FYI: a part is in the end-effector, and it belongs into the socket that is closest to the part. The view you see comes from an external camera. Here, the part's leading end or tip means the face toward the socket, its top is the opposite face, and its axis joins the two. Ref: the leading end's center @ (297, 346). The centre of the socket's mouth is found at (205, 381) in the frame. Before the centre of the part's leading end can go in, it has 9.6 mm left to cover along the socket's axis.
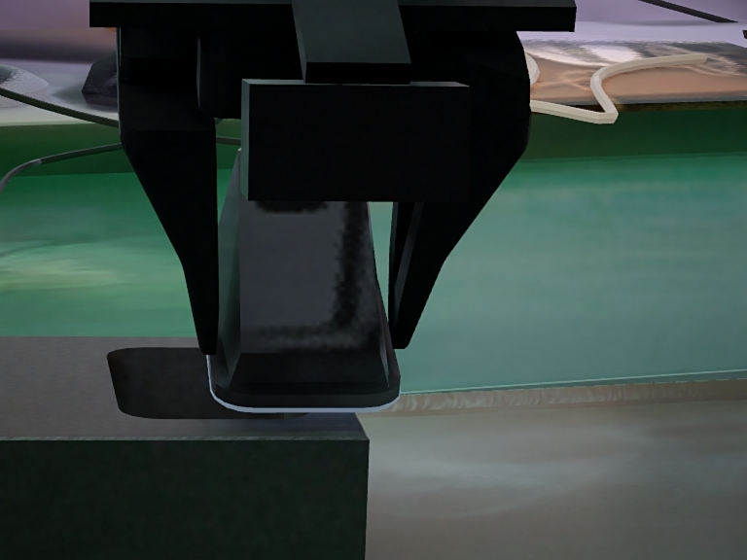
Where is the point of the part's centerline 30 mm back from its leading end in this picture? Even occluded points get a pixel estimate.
(302, 233)
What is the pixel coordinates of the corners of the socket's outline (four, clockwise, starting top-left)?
(104, 347), (281, 347), (316, 419), (121, 419)
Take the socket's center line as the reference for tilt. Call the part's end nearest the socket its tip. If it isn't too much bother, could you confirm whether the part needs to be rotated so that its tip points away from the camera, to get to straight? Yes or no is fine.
No
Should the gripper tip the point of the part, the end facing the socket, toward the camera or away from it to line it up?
Toward the camera
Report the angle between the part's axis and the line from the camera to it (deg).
63.2 degrees
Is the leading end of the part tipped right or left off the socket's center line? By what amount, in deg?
left, 0.5 degrees
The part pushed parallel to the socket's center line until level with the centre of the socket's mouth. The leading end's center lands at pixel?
(295, 385)
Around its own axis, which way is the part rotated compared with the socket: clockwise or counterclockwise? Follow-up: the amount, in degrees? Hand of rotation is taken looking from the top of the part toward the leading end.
clockwise, 1.8 degrees
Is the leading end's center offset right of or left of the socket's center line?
right
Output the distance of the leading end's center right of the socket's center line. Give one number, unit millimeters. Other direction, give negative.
21.7
